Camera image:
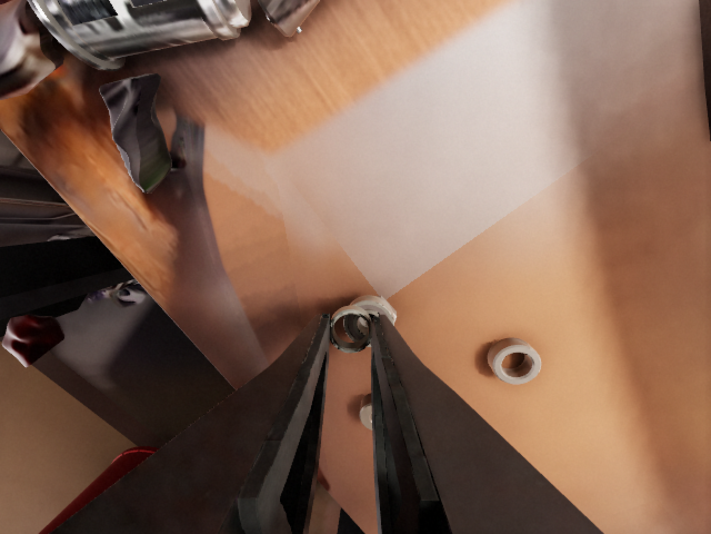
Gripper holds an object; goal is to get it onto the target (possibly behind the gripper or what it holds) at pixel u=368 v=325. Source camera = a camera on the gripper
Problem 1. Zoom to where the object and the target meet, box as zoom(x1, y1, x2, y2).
zoom(300, 270, 440, 410)
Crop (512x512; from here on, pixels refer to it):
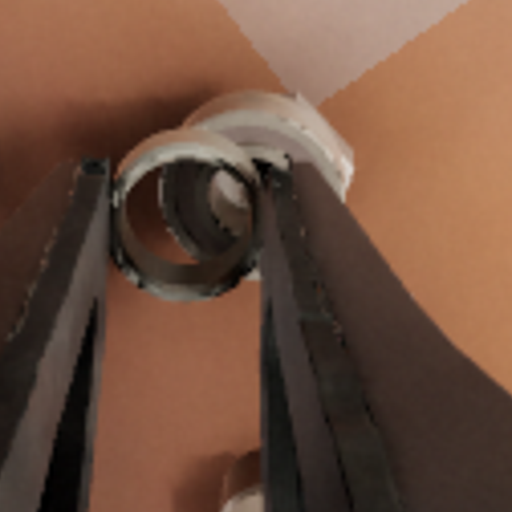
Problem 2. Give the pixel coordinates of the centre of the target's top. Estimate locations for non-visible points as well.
[251, 199]
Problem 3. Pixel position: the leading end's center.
[187, 202]
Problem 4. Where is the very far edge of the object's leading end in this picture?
[173, 275]
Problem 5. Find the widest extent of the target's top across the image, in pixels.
188
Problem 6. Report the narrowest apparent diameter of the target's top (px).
169
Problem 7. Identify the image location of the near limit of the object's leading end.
[202, 127]
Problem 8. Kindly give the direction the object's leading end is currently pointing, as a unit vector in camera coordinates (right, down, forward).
[0.01, -0.11, 0.99]
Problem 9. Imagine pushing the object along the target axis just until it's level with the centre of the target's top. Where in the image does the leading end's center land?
[190, 191]
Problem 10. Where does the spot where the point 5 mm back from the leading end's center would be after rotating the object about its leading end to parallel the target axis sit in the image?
[181, 224]
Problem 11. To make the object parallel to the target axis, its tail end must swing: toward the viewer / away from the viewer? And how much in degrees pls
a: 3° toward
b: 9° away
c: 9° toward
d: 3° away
b
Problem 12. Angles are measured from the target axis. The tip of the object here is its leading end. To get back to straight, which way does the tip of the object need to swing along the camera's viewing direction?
Toward the camera
